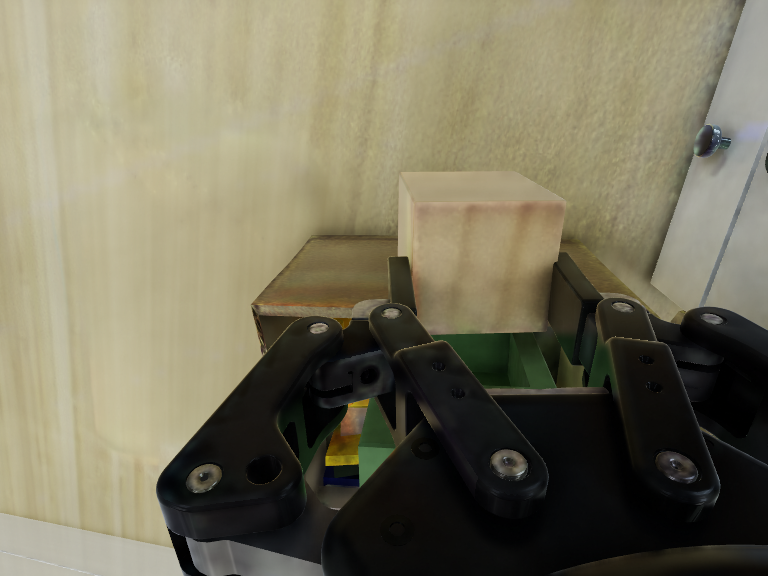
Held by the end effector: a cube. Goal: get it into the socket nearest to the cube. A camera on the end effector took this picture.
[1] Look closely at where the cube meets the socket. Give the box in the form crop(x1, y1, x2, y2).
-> crop(300, 150, 670, 520)
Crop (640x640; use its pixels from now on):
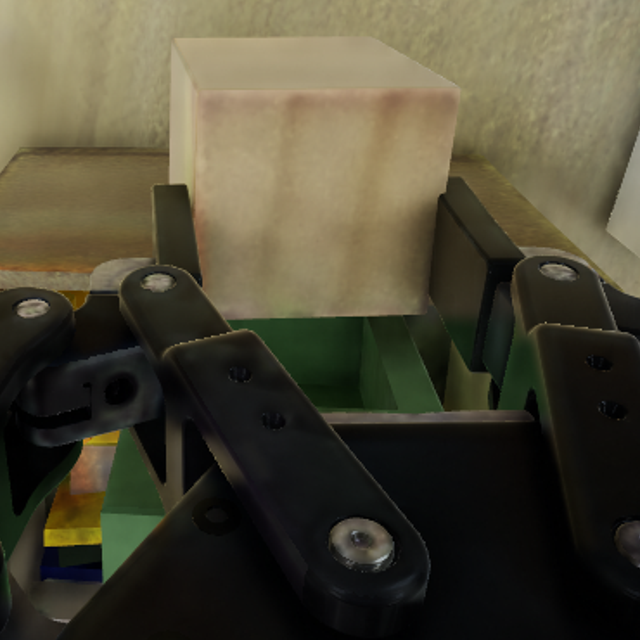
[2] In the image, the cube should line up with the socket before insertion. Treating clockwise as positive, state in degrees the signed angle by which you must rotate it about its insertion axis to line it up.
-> +9°
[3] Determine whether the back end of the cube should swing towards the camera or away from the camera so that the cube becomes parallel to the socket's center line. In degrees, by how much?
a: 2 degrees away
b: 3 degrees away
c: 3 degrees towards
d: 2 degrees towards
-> b
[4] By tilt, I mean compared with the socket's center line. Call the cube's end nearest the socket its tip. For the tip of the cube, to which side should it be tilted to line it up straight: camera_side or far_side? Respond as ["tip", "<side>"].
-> ["tip", "camera_side"]
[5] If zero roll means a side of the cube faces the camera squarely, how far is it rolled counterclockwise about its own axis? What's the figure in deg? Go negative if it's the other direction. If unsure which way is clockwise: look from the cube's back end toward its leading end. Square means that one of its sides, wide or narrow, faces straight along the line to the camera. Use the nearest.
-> 14
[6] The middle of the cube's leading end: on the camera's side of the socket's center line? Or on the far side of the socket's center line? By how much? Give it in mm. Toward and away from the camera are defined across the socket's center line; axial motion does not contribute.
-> 12 mm to the camera's side
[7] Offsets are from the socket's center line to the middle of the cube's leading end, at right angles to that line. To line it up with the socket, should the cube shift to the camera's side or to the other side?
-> the other side
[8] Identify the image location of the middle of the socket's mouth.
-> (279, 350)
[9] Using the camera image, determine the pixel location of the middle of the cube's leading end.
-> (282, 263)
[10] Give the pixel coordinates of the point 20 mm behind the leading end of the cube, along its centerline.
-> (289, 180)
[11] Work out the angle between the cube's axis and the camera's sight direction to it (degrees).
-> 65
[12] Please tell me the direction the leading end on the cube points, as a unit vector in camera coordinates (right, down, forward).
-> [0.00, 0.92, 0.40]
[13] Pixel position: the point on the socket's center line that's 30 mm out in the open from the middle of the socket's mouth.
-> (284, 237)
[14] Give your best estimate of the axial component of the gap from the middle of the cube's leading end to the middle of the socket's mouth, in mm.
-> 28
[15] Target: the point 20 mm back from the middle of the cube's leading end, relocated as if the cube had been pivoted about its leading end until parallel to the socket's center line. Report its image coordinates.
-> (286, 178)
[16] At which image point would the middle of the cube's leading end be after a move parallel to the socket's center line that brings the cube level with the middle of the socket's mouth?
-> (278, 373)
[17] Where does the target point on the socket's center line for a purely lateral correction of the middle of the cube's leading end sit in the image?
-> (284, 246)
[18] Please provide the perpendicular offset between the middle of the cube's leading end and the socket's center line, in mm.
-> 12
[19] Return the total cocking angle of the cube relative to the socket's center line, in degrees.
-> 4
